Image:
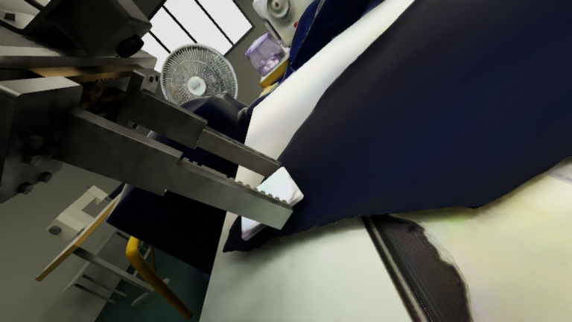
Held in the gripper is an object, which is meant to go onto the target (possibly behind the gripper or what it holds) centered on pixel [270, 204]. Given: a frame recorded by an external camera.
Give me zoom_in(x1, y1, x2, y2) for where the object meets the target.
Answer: zoom_in(150, 90, 360, 300)
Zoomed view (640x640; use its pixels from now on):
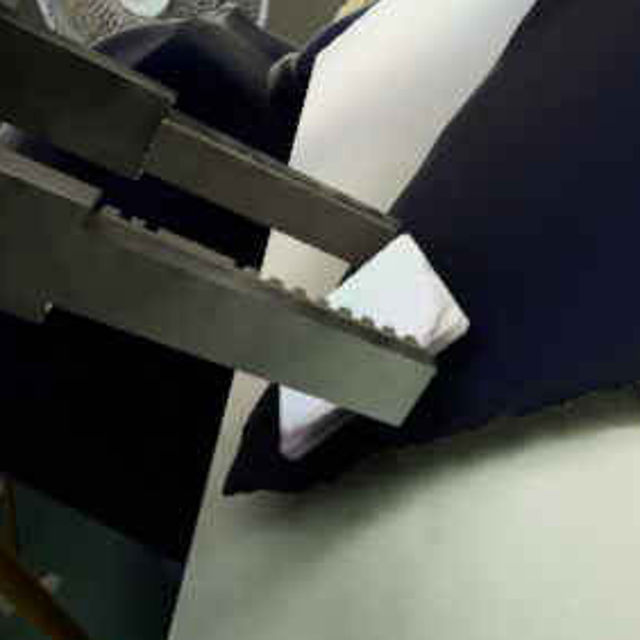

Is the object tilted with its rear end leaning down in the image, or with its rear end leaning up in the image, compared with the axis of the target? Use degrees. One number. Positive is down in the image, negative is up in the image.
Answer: 0

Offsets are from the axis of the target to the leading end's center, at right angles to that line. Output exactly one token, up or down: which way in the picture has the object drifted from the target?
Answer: up

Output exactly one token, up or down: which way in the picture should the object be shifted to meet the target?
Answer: down

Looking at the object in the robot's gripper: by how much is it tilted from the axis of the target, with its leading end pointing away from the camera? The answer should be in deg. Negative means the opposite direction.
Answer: 0
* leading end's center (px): (366, 337)
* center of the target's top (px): (368, 348)
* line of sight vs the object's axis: 63°
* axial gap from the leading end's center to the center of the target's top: 0.003 m
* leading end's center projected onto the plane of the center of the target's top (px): (376, 346)
